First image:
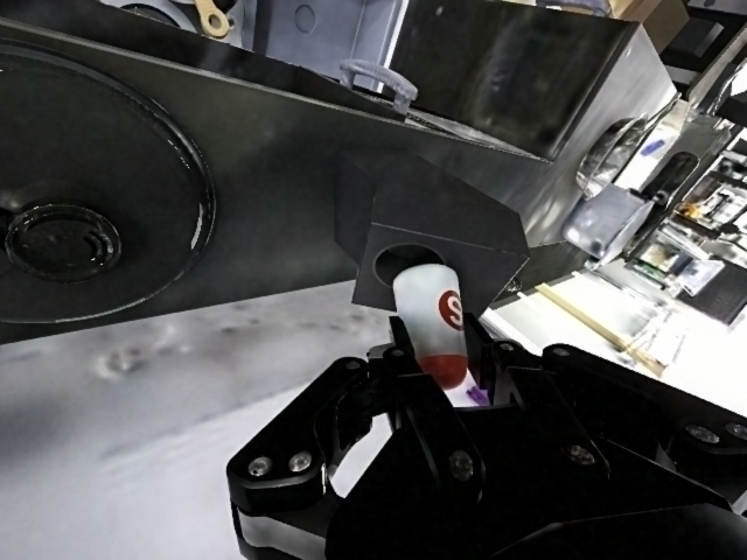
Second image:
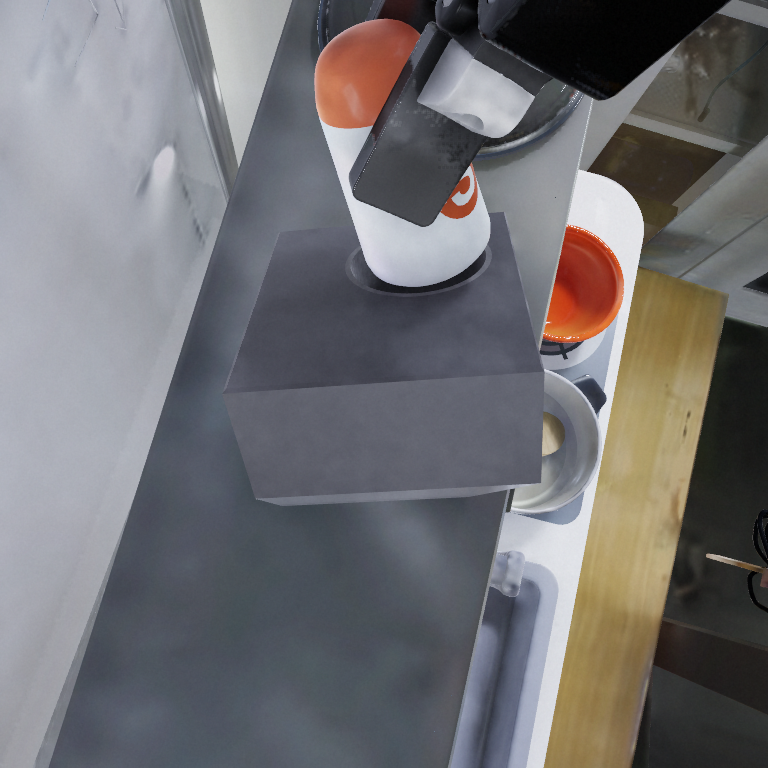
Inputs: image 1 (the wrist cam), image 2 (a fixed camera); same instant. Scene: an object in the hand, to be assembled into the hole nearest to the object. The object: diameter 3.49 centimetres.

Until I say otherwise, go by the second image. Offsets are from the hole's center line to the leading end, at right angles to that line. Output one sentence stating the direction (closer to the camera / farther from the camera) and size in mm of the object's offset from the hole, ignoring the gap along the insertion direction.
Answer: The object is 7.7 mm closer to the camera.
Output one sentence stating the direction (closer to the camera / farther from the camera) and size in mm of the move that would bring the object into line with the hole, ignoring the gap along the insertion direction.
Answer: Move it 7.7 mm farther from the camera.
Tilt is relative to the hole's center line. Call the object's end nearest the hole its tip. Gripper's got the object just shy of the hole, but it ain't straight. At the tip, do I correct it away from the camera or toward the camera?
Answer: Toward
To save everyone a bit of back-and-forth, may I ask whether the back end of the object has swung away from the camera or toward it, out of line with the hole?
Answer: Toward
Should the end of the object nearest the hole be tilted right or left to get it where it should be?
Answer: left
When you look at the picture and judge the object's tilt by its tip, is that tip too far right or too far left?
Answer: The tip is too far right.
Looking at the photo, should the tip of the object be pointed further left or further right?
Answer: It should be pointed further left.
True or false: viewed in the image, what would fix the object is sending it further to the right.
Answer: False
